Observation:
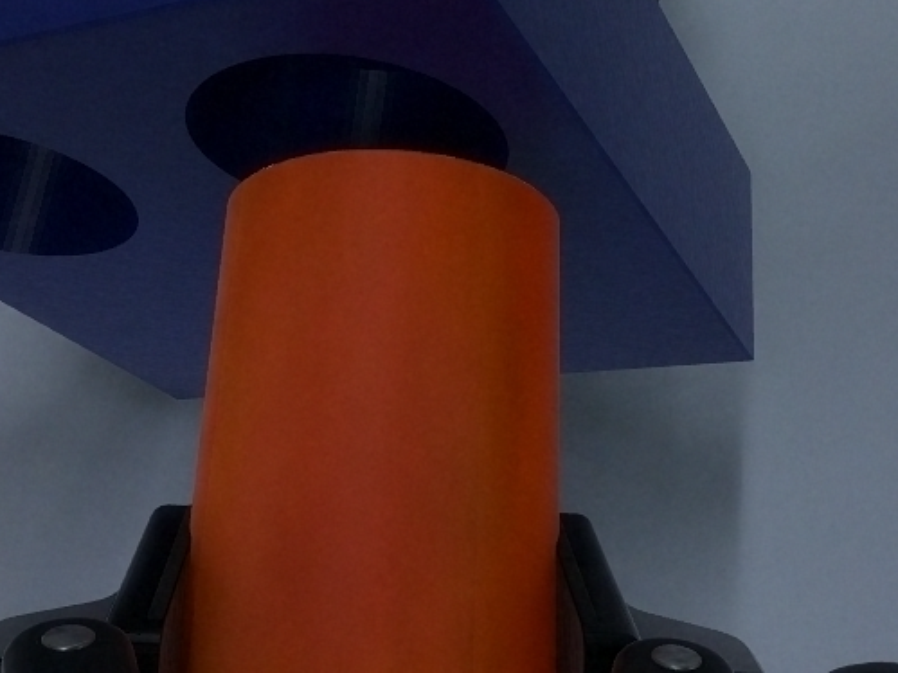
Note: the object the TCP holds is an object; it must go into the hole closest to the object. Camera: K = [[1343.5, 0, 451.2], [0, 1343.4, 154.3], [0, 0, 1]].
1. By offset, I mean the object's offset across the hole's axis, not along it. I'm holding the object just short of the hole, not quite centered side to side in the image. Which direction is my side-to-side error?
Rightward.

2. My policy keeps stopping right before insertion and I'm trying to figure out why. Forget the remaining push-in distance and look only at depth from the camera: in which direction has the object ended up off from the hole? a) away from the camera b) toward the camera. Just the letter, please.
b

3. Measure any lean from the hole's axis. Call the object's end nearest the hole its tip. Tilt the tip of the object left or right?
Right

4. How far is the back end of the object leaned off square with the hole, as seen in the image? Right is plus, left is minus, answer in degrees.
3°

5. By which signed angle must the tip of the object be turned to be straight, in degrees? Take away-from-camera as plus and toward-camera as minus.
+3°

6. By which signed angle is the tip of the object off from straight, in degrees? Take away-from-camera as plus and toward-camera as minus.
-3°
